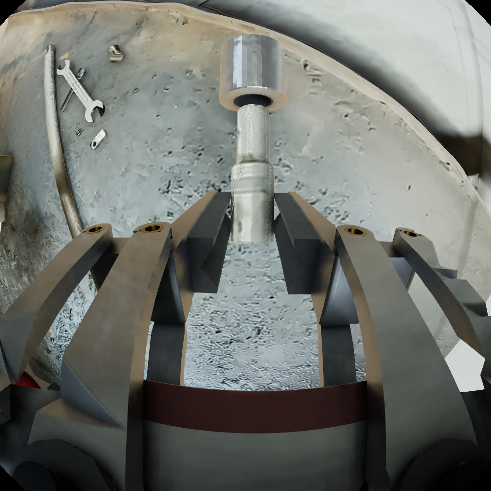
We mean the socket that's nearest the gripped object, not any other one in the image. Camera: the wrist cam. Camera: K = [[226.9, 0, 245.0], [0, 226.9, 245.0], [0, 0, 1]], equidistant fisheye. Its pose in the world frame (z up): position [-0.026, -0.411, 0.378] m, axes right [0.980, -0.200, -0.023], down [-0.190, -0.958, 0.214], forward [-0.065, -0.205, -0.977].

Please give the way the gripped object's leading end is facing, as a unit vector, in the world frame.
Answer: [0.21, 0.97, -0.12]
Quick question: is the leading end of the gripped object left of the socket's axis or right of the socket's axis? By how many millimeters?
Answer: 0 mm
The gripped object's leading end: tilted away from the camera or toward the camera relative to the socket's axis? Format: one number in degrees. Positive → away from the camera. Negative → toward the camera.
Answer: +7
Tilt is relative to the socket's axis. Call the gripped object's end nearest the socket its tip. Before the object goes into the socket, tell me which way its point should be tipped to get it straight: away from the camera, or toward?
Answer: Toward
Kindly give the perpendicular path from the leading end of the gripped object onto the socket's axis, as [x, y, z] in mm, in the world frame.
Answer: [-0.1, 0.0, 0.5]
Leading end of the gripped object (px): (253, 111)
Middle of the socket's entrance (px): (253, 101)
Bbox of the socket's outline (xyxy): [235, 94, 271, 108]
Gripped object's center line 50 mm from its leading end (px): (252, 195)
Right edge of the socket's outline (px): (271, 102)
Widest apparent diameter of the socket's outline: 36 px
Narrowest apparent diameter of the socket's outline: 14 px
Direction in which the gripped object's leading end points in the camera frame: [0.01, -1.00, -0.09]
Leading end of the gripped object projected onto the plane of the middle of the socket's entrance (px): (253, 102)
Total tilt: 7°
